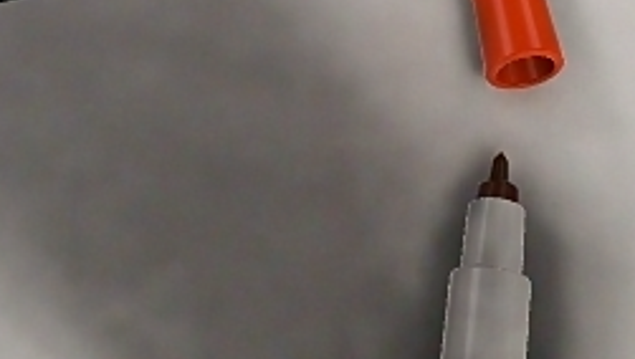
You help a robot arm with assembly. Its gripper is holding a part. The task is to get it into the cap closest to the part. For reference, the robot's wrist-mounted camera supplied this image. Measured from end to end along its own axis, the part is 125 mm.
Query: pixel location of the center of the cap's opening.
[525, 71]

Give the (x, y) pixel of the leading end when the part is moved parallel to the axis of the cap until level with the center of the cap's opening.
[487, 84]

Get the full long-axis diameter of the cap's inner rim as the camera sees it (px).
59 px

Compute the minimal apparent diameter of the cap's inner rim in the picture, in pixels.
26 px

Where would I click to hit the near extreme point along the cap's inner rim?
[523, 58]

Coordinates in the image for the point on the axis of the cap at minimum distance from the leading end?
[541, 139]

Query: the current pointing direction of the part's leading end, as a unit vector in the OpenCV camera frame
[0.15, -0.88, 0.45]

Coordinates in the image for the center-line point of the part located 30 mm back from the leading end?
[488, 298]

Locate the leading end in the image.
[501, 151]

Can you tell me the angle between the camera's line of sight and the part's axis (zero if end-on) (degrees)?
65°

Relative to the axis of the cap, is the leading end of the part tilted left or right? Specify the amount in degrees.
Right, 15°

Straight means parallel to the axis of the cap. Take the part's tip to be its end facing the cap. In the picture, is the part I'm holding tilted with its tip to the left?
No

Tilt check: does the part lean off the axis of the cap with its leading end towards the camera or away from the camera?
Away
